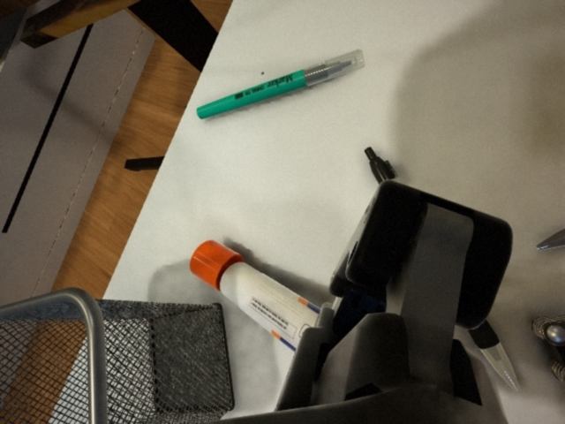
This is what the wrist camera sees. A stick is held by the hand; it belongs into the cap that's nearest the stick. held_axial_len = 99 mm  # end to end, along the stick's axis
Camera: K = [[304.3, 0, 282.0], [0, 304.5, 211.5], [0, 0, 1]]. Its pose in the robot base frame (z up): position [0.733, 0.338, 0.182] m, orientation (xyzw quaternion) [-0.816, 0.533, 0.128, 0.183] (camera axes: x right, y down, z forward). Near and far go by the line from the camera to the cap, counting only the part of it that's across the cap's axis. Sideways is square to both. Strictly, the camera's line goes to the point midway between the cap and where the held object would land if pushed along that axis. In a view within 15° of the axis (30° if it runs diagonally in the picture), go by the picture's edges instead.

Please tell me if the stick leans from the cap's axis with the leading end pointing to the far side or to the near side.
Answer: Far side
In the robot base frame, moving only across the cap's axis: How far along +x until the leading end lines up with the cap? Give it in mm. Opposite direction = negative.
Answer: 2
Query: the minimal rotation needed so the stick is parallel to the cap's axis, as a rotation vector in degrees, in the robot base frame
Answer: [17, 0, -3]
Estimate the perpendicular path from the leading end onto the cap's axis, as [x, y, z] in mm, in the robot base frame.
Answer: [2.4, 0.0, 1.7]
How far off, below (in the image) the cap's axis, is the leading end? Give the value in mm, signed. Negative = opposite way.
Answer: 2
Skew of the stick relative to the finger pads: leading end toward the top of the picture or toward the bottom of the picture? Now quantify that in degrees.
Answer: Down, 1 degree
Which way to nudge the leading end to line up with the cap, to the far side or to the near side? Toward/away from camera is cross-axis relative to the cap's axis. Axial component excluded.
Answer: Near side
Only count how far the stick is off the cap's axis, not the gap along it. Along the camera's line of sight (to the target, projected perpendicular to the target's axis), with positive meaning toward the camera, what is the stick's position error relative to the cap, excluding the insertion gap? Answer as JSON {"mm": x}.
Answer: {"mm": -2}
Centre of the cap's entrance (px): [230, 272]
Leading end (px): [235, 279]
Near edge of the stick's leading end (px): [224, 272]
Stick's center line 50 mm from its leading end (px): [288, 316]
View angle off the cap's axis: 61 degrees
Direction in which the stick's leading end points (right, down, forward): [-0.69, -0.26, 0.68]
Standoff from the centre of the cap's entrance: 5 mm
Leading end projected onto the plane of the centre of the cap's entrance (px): [230, 276]
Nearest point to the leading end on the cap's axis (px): [235, 276]
